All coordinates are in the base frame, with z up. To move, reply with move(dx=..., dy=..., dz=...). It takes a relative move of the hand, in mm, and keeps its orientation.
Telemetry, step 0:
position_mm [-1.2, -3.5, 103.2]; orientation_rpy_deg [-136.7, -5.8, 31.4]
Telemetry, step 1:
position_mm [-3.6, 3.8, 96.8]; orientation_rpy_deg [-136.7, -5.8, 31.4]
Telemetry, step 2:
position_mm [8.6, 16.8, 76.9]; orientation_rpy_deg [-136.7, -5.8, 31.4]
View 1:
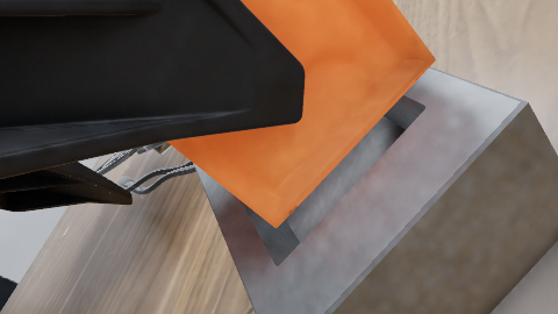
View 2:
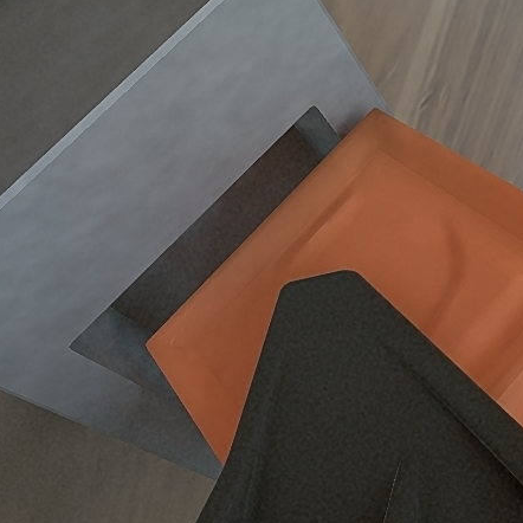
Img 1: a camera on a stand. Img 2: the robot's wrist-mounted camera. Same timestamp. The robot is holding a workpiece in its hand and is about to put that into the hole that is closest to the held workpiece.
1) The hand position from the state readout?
[8.6, 16.8, 76.9]
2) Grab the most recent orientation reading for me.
[-136.7, -5.8, 31.4]
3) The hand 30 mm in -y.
move(dx=0.0, dy=-30.0, dz=0.0)
